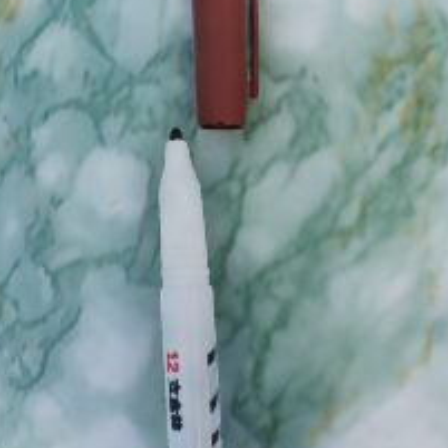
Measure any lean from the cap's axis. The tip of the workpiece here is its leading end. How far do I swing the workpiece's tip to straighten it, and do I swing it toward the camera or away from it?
13.6°, toward the camera

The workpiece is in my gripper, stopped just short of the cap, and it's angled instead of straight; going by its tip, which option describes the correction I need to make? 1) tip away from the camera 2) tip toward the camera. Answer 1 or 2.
2

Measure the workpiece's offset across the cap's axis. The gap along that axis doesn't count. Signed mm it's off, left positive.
9.6 mm

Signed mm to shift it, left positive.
-9.6 mm

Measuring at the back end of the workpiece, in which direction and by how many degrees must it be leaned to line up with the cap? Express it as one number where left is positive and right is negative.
+3.9°

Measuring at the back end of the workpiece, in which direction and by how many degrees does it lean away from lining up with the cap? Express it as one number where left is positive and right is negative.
-3.9°
